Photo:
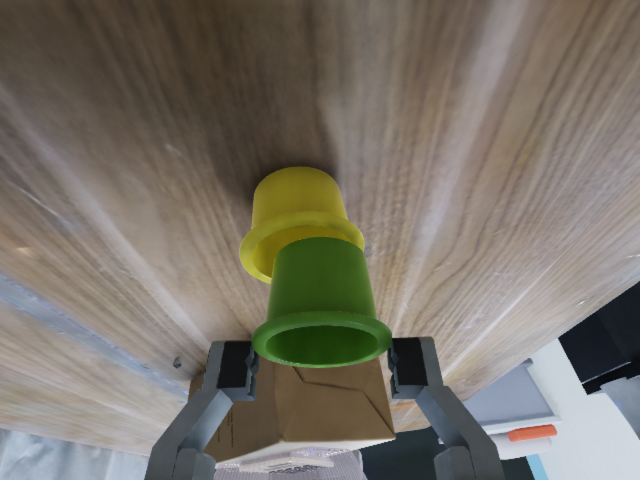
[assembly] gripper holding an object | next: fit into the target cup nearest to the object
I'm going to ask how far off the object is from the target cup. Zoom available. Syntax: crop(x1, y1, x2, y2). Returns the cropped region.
crop(200, 180, 450, 430)
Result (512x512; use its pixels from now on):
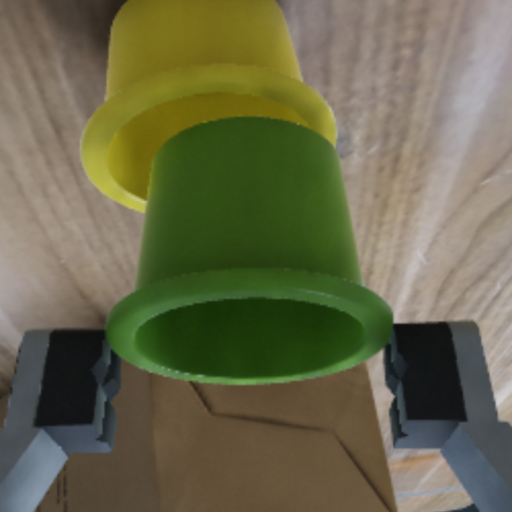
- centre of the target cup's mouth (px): (211, 159)
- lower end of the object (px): (246, 170)
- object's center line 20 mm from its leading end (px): (248, 259)
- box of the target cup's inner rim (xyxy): [108, 96, 314, 210]
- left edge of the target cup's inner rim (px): (107, 171)
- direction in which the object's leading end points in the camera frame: [-0.02, -0.81, 0.59]
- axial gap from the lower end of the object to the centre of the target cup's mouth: 5.6 mm
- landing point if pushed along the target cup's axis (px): (243, 148)
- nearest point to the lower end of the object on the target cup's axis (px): (213, 181)
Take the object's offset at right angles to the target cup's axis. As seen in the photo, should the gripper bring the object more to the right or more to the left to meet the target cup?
It should bring it more to the left.
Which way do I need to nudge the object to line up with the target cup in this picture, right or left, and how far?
Left, 7.0 mm
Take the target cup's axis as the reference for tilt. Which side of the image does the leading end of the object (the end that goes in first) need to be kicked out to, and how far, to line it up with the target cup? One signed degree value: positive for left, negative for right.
5°
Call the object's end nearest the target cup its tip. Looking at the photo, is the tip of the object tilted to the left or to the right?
To the right.
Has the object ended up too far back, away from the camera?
No
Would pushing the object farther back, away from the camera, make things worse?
No
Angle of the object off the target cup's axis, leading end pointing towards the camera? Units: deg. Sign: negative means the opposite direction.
0
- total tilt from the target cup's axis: 5°
